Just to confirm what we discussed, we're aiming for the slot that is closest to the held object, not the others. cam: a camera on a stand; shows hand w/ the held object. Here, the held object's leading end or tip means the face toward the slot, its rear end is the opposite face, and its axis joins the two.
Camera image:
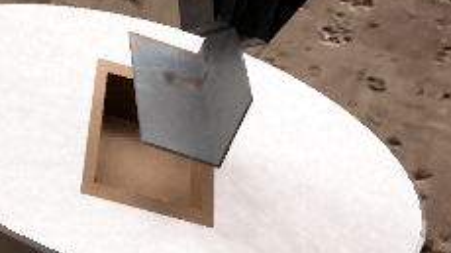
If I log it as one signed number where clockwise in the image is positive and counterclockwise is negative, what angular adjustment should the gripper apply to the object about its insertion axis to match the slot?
7°
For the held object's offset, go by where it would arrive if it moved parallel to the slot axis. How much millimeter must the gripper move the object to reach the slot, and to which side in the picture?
1 mm to the left
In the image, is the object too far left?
No
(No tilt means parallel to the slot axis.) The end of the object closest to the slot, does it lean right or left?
It leans left.
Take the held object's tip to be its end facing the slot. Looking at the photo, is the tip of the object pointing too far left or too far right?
It's pointing too far left.
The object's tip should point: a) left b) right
b
